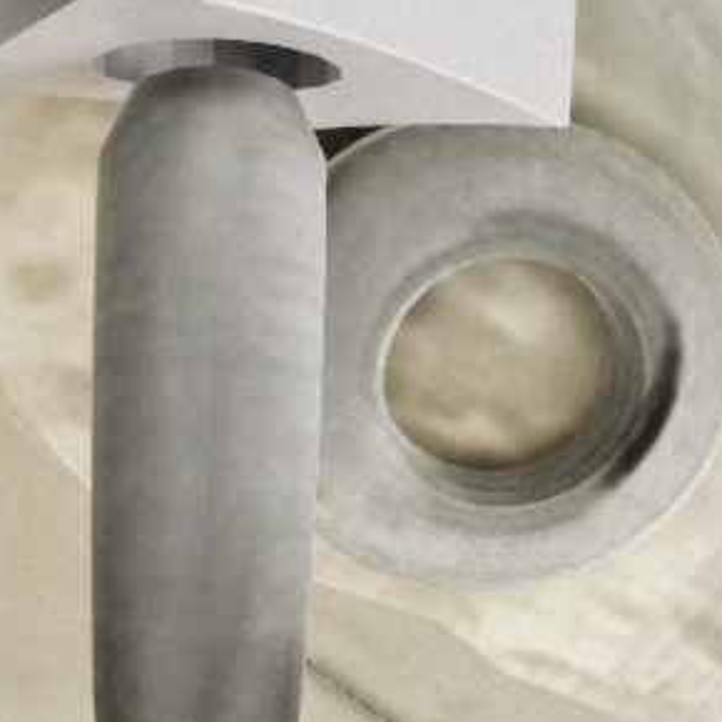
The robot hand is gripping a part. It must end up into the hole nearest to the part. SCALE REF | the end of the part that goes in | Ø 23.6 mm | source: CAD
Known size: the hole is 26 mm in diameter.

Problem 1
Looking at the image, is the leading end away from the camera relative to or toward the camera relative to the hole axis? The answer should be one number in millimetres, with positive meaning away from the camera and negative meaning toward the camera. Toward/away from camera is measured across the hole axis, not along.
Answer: 0.2
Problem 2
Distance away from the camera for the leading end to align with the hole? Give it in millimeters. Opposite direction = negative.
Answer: -0.2
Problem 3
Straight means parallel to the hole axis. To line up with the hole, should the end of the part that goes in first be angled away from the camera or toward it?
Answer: toward
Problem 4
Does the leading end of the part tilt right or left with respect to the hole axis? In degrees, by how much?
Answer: Left, 0.7°
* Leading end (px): [213, 100]
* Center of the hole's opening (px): [216, 67]
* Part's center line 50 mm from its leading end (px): [202, 537]
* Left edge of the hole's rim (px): [89, 68]
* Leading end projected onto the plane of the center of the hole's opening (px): [214, 68]
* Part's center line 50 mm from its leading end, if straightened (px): [198, 514]
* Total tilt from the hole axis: 14.2°
